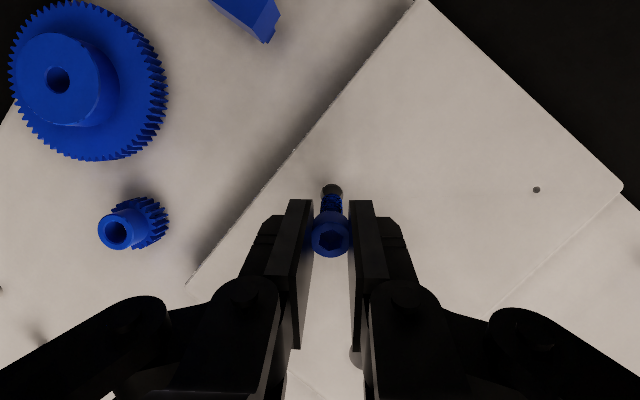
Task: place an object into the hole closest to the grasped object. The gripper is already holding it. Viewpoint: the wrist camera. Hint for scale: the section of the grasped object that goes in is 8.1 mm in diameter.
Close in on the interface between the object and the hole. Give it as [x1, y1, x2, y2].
[270, 160, 370, 260]
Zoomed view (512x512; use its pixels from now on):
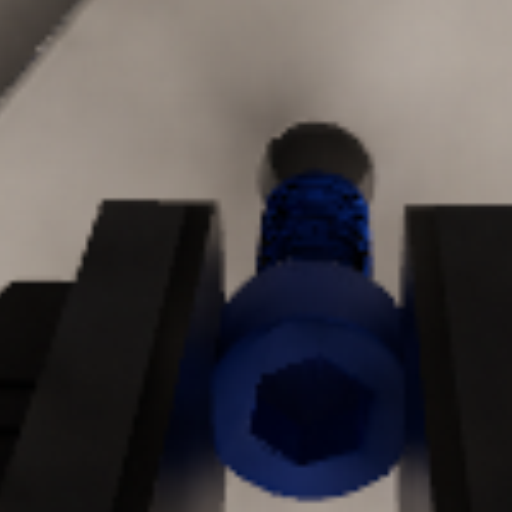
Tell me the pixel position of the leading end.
(315, 219)
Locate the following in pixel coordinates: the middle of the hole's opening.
(315, 179)
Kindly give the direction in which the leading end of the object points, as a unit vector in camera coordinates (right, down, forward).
[0.05, -0.40, 0.92]
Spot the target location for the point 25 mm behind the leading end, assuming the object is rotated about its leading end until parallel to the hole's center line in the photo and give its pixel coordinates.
(304, 302)
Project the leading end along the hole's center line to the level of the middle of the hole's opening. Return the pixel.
(317, 204)
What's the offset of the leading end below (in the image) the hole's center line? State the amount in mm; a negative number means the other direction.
2
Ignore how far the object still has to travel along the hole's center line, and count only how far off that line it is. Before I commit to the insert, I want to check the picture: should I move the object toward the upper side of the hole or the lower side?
Move it toward the upper side in the picture.
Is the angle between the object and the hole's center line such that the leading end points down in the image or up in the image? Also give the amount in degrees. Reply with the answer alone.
up, 12.5 degrees
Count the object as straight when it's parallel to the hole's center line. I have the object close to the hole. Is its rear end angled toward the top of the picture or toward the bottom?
Bottom
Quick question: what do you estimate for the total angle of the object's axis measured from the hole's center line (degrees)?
12.6 degrees
